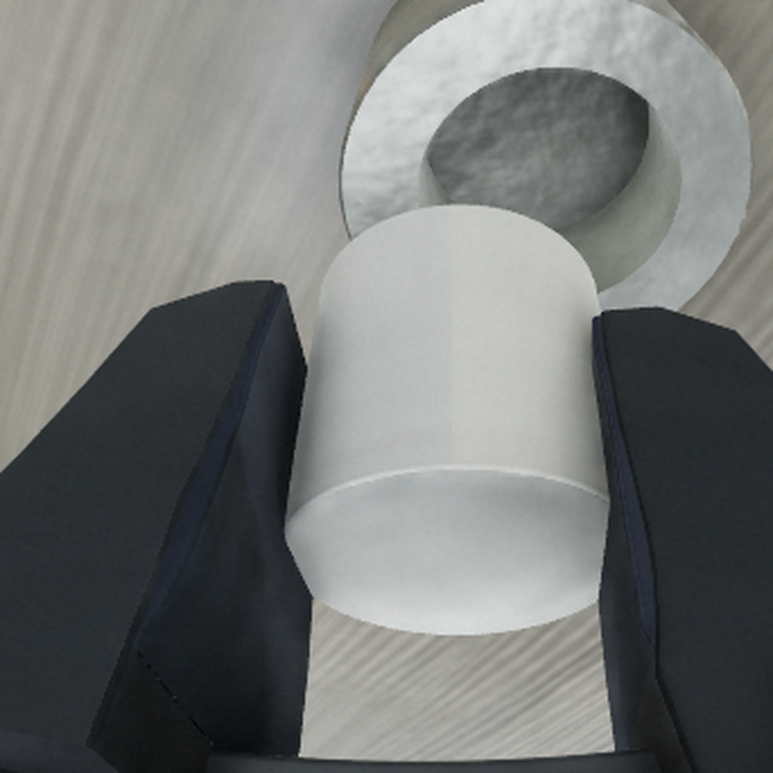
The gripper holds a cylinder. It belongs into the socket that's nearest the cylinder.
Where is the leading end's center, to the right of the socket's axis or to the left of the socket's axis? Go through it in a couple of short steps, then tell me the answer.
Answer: Leading end at [458, 313], socket at [551, 194]
Gap along the axis ≈ 12.4 mm
Pushed straight in, it lands at [458, 250]
Its miss has a component of 99.0 px left
Scale that way ≈ 8.67 px/mm
Offset = 99.0 / 8.67 = 11.4 mm
Answer: left
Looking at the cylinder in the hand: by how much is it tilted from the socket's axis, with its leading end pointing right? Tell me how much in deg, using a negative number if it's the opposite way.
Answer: +1
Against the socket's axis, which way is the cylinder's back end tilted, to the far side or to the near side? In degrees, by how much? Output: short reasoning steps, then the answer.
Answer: If it were straight, the cylinder would be seen about 36° from end-on
It's seen about 45° from end-on
Its back end leans 45 - 36 = 9° to the far side, so its leading end points to the near side
Answer: 9° to the far side
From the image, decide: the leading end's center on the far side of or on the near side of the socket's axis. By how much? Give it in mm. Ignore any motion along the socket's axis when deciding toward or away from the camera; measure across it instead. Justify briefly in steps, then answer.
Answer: Leading end at [458, 313], socket at [551, 194]
Gap along the axis ≈ 12.4 mm
Pushed straight in, it lands at [458, 250]
Its miss has a component of 46.3 px to the far side
Scale that way ≈ 7.52 px/mm
Offset = 46.3 / 7.52 = 6.2 mm
Answer: 6.2 mm to the far side
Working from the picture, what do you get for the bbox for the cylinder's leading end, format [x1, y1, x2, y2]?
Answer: [319, 203, 597, 400]
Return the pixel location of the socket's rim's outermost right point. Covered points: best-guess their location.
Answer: [681, 179]
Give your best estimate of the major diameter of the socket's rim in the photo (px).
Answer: 266
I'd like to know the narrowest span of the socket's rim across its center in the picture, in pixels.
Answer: 234
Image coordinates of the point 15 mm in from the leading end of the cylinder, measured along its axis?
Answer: [459, 427]
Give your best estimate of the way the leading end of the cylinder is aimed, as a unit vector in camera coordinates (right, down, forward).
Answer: [0.01, -0.58, 0.81]
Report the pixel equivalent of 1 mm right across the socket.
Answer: 8.8
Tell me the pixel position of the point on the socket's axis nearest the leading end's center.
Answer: [564, 252]
